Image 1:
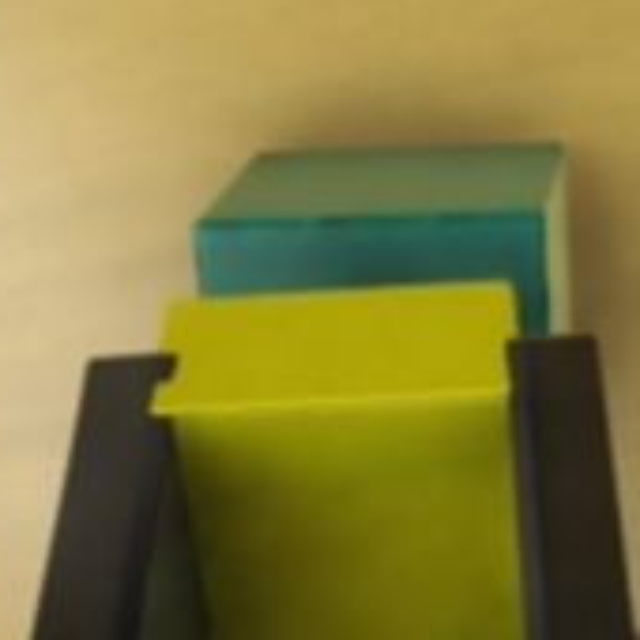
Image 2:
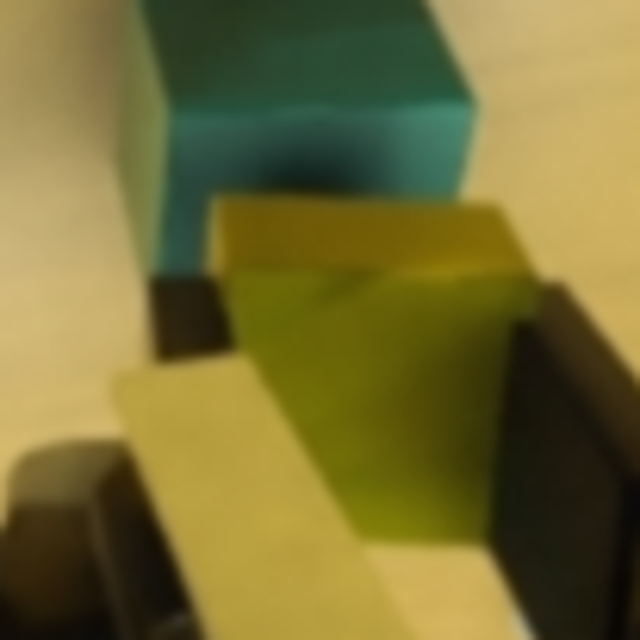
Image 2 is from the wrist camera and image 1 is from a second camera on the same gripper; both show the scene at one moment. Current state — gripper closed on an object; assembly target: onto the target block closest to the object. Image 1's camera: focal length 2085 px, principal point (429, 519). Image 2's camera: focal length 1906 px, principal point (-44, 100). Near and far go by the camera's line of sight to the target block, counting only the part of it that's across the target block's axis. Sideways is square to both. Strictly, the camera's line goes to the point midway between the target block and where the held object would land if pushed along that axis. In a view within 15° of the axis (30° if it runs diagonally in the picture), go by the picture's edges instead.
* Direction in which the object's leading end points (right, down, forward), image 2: [0.04, -0.36, 0.93]

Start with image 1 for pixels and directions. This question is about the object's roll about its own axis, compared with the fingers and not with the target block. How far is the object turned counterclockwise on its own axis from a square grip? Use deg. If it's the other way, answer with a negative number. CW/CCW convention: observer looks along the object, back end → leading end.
-1

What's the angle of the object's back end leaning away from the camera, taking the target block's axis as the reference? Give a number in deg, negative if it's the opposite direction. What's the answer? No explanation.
11

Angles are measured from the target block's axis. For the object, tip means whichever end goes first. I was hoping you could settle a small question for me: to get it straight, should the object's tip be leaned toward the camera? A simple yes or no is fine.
No
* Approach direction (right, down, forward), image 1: [0.12, -0.38, 0.92]
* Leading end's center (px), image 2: (343, 328)
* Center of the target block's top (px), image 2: (309, 224)
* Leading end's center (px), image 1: (351, 431)
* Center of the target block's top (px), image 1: (377, 377)
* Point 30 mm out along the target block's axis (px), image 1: (317, 513)
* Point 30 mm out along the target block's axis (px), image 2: (389, 456)

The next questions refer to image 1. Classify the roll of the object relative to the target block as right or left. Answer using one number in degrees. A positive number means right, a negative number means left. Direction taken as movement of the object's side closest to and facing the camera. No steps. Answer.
1
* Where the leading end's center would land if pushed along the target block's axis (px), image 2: (308, 226)
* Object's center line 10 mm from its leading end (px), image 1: (350, 510)
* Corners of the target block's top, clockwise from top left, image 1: (187, 220), (546, 209), (559, 529), (221, 533)
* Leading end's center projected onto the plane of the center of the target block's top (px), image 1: (377, 373)
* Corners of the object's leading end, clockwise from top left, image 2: (211, 191), (502, 201), (468, 459), (193, 449)

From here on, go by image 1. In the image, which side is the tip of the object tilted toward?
Left

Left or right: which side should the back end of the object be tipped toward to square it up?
Left

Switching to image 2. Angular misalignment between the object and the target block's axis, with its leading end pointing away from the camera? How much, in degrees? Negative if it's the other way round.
17

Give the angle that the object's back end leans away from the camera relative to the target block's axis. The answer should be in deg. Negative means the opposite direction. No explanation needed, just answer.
-17
